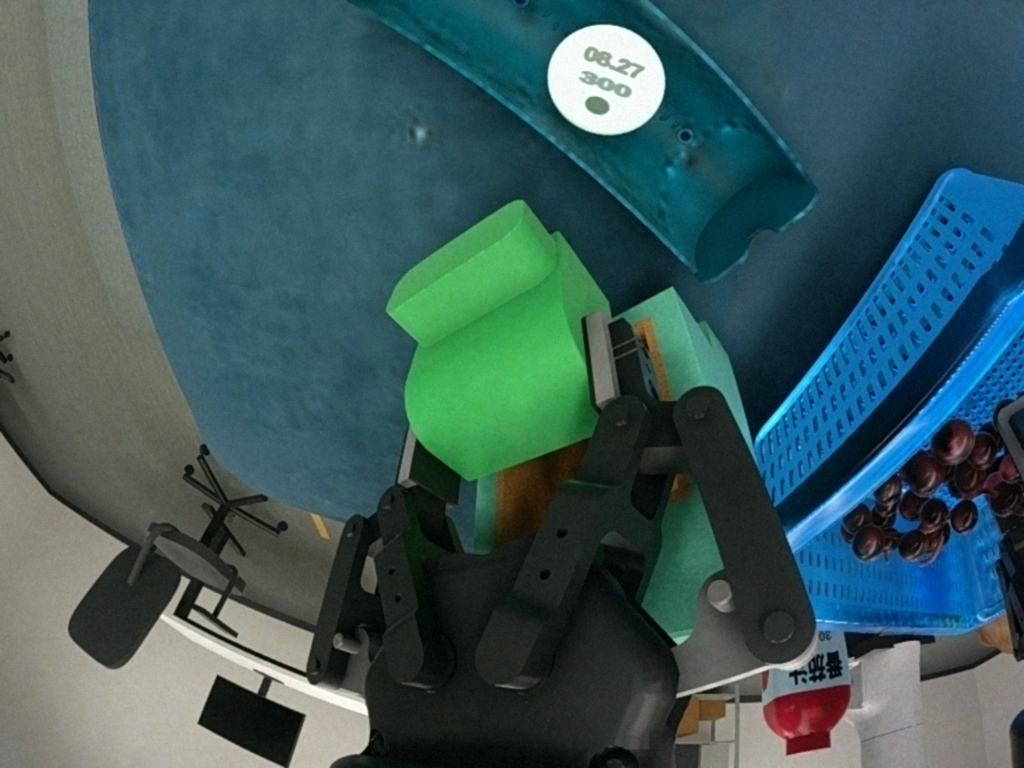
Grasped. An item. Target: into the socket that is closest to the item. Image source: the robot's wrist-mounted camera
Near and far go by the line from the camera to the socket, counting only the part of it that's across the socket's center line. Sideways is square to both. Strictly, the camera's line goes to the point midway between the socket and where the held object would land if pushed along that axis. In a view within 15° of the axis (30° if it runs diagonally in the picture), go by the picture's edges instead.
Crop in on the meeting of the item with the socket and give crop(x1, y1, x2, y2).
crop(330, 240, 770, 680)
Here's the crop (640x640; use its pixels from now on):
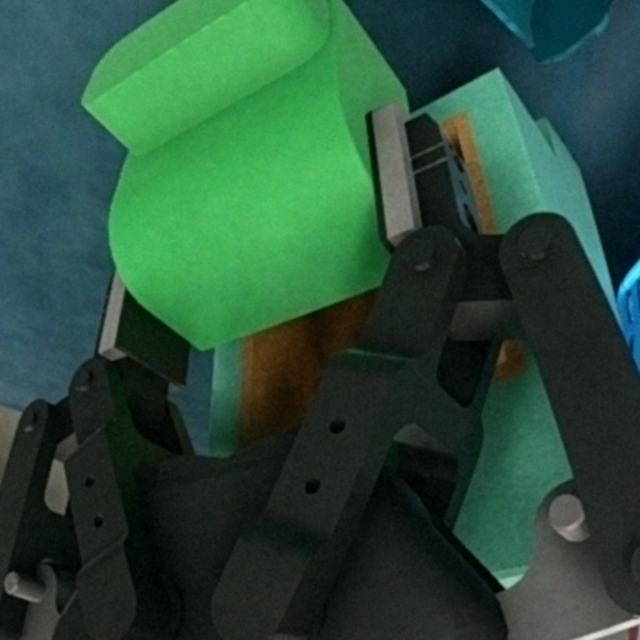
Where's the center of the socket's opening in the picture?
[357, 281]
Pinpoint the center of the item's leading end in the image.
[308, 213]
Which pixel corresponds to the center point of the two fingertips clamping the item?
[271, 198]
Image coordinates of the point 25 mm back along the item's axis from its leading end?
[250, 150]
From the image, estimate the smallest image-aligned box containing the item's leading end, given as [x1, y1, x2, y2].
[200, 88, 433, 351]
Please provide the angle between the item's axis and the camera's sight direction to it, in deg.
54
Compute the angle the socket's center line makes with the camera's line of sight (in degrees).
45
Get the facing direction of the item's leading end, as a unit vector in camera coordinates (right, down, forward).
[0.58, 0.60, 0.55]
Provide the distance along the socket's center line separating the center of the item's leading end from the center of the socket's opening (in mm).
12
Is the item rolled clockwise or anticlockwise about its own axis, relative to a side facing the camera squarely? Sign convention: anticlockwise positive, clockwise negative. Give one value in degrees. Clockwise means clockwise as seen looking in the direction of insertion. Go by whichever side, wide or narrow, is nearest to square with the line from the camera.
-29
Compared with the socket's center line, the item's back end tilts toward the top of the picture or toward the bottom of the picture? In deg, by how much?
6 deg up
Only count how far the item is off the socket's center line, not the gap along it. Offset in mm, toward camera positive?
-17 mm
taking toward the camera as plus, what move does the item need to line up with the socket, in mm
+17 mm
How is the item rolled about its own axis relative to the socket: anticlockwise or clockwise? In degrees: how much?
1 deg anticlockwise
